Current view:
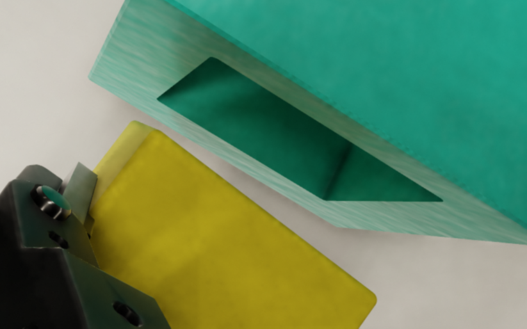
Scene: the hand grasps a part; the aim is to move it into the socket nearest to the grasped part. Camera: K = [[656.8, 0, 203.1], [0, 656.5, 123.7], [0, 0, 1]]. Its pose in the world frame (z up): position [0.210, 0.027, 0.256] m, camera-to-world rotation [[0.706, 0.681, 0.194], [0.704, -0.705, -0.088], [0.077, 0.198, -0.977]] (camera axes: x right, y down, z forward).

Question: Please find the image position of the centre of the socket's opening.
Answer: x=279, y=143
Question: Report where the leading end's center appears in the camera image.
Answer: x=238, y=194
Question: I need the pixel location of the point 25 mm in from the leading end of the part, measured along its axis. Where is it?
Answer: x=164, y=294
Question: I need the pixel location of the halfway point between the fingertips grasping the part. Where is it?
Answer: x=163, y=284
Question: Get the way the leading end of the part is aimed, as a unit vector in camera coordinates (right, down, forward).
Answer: [0.60, -0.80, 0.08]
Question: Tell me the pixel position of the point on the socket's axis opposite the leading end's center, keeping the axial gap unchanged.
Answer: x=249, y=201
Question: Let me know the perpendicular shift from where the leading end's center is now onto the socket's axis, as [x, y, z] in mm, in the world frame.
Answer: [3.2, 0.2, -1.4]
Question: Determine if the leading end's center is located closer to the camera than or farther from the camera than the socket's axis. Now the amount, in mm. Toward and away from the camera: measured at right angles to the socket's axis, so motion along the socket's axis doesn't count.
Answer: Closer, 2.3 mm
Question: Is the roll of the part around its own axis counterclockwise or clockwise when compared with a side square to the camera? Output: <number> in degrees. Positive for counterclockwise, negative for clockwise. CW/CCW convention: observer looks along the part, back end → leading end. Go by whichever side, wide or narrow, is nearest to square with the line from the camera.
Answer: -16
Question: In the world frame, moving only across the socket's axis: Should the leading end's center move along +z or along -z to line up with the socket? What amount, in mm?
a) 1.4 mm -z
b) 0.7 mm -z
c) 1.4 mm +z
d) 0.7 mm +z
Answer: a
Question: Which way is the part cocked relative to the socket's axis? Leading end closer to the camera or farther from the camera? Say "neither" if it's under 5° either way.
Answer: Closer
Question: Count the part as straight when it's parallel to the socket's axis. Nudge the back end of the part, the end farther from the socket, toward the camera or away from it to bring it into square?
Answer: Toward the camera
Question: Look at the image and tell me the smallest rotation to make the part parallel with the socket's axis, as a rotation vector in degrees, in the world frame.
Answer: [-10, 0, 6]
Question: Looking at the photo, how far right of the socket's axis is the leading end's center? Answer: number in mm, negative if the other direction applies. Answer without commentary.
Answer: -2.6
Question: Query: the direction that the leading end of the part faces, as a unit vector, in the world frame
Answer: [-0.10, 0.98, -0.19]
